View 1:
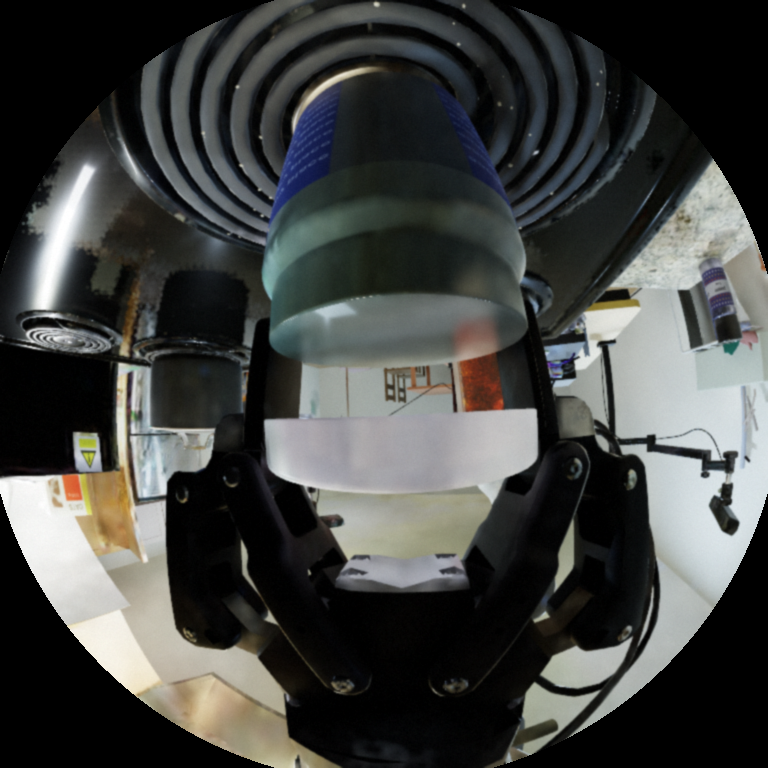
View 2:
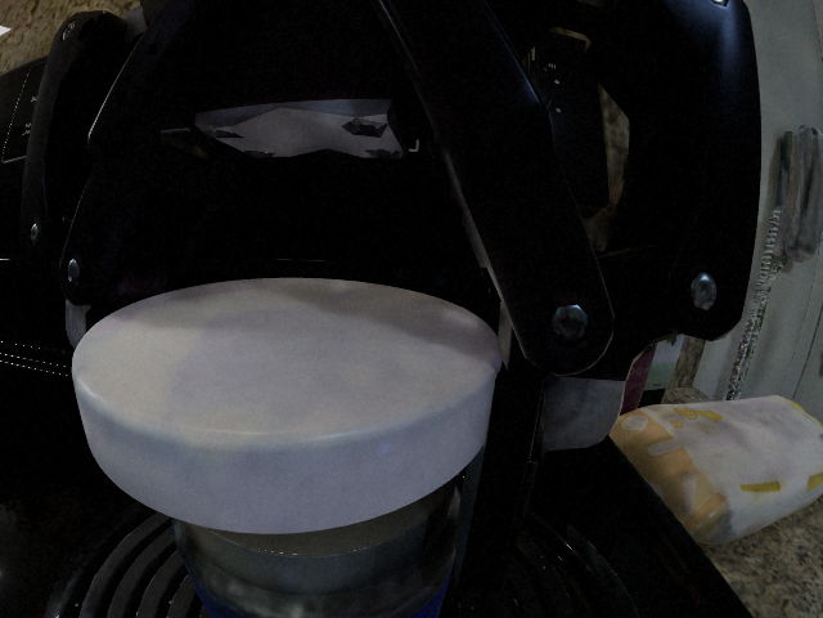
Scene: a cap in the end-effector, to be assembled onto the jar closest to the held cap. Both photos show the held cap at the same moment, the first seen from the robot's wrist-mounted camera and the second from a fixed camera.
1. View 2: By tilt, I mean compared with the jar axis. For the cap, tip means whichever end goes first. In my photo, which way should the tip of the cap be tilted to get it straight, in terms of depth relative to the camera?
Away from the camera
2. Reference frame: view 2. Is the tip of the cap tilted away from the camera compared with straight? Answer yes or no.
no
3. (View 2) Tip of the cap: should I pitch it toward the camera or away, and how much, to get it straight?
Away, 2°
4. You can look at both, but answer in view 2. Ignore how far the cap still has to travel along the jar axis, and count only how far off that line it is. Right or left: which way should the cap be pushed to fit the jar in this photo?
It should be pushed to the right.
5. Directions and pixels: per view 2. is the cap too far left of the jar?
yes
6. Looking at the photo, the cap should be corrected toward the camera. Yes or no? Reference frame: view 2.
No
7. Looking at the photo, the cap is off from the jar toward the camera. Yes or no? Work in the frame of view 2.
Yes
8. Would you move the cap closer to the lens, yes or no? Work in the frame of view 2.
No
